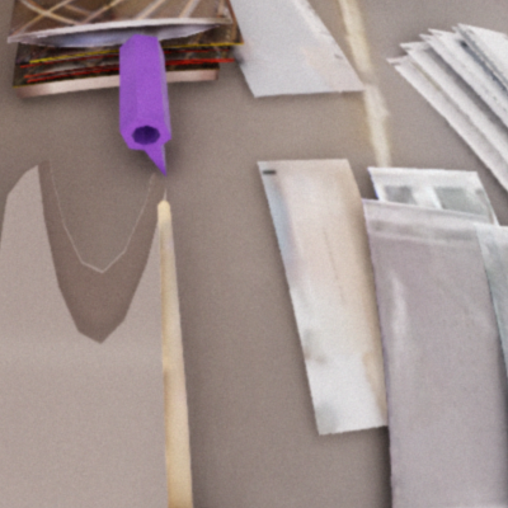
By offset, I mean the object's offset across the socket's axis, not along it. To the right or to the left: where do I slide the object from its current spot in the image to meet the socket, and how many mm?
To the left, 4 mm
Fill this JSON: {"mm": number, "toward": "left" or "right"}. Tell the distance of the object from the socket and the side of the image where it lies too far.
{"mm": 4, "toward": "right"}
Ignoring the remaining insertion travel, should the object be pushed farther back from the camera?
Yes.
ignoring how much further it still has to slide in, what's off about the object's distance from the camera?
it's too close
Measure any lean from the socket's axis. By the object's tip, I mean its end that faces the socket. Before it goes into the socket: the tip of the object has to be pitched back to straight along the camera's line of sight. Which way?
Toward the lens
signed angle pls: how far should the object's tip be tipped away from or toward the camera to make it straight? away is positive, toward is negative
-5°
